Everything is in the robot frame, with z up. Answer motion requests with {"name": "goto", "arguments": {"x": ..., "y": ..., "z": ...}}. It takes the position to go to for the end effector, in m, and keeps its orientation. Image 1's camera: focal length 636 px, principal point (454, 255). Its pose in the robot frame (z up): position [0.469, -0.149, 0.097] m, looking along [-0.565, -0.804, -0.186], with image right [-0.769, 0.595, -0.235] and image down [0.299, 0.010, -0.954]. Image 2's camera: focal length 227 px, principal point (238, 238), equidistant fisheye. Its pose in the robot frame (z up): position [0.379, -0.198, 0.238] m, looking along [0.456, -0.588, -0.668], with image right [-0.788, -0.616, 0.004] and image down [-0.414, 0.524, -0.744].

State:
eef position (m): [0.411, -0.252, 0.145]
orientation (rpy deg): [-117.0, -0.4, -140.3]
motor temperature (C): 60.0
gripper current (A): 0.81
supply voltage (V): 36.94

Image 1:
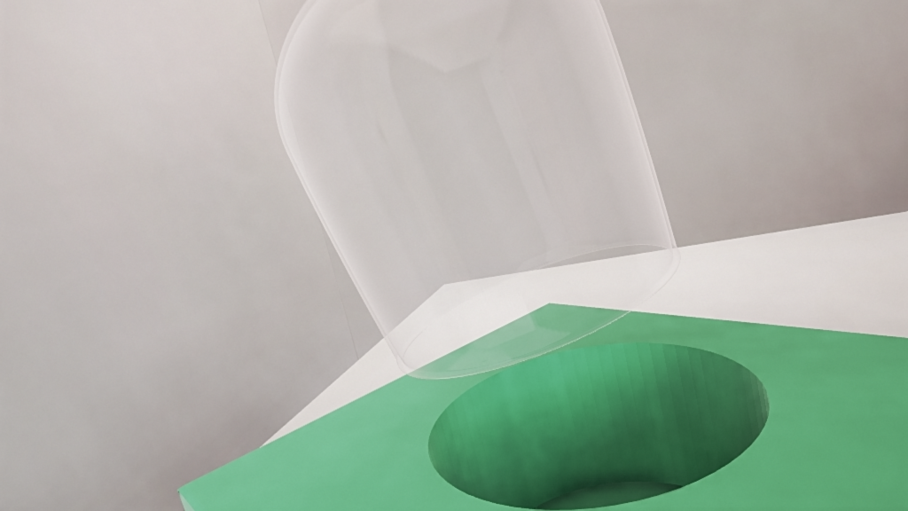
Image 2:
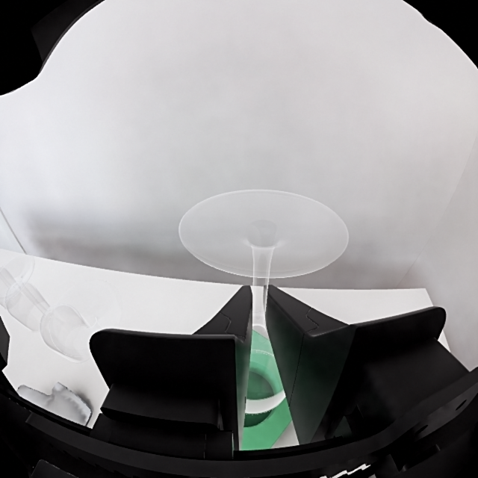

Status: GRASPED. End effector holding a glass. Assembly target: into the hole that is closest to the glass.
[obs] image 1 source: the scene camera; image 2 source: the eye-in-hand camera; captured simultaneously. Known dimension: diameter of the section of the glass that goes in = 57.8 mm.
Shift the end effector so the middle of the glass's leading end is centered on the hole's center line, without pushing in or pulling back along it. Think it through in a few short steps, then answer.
Now at [0.411, -0.252, 0.145]
Move by [0.001, 0.009, 0.000]
x: 0.411 + 0.001 = 0.412
y: -0.252 + 0.009 = -0.243
z: 0.145 + 0.000 = 0.145
Answer: {"name": "goto", "arguments": {"x": 0.412, "y": -0.243, "z": 0.145}}

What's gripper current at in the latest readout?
0.81 A
